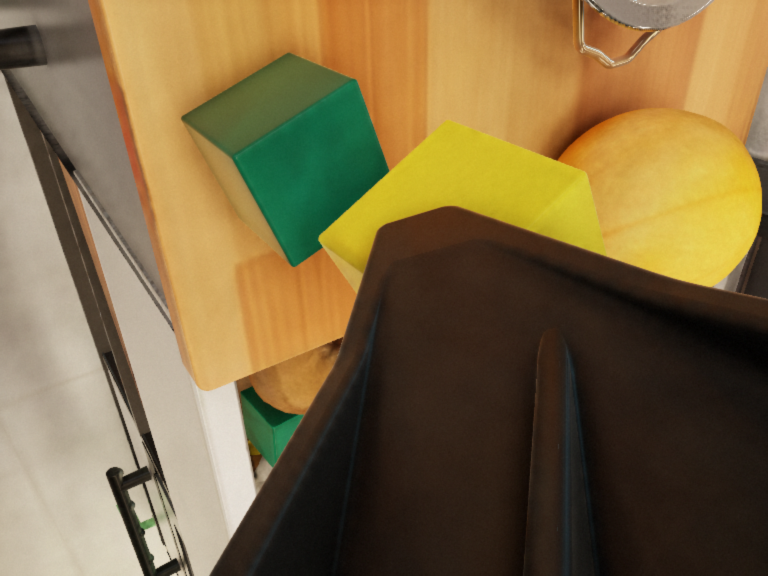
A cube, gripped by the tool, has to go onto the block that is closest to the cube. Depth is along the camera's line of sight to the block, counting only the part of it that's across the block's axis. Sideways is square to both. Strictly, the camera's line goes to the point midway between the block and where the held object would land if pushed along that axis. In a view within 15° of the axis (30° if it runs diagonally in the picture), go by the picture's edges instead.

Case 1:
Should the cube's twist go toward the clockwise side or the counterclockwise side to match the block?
clockwise

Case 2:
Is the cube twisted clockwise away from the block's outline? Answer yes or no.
No

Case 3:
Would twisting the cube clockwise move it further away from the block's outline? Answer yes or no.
No

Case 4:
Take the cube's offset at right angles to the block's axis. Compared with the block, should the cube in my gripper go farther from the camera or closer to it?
It should go closer to the camera.
